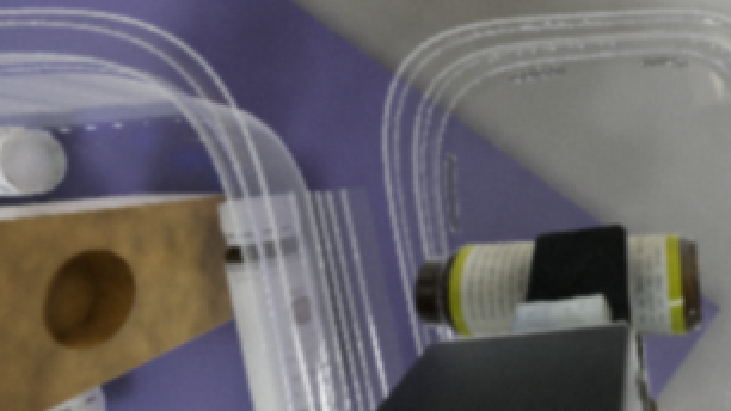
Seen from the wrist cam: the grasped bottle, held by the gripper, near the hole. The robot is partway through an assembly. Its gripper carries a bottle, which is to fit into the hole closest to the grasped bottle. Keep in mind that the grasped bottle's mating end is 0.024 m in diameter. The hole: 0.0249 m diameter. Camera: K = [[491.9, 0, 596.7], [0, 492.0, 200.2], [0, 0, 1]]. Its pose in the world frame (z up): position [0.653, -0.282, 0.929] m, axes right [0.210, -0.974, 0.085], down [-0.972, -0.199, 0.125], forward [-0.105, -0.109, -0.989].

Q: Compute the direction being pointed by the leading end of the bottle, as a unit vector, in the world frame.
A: [-0.29, 0.92, -0.25]

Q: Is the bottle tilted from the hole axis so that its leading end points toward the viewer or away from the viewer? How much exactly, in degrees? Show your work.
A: If it were straight, the bottle would be seen about 77° from end-on
It's seen about 61° from end-on
Its tail end leans 77 - 61 = 16° toward the viewer, so its leading end points away from the viewer
So: Away, 16°

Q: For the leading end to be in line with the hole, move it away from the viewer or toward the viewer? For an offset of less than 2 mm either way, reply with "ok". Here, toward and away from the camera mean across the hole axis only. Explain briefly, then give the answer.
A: Leading end at (433, 292), hole at (93, 298)
Gap along the axis ≈ 84.1 mm
Pushed straight in, it lands at (93, 296)
Its miss has a component of 0.3 px toward the viewer
Scale that way ≈ 3.62 px/mm
Offset = 0.3 / 3.62 = 0.1 mm
So: ok

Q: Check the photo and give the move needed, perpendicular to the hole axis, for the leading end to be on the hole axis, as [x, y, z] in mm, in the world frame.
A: [-0.4, -0.1, 0.0]

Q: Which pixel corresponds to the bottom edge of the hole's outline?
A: (84, 349)

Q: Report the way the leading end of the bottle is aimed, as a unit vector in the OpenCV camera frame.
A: [-0.98, 0.07, 0.18]

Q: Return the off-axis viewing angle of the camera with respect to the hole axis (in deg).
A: 50°

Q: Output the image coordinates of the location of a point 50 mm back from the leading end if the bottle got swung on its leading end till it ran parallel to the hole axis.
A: (618, 289)

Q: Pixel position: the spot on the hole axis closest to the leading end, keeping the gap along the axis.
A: (433, 293)
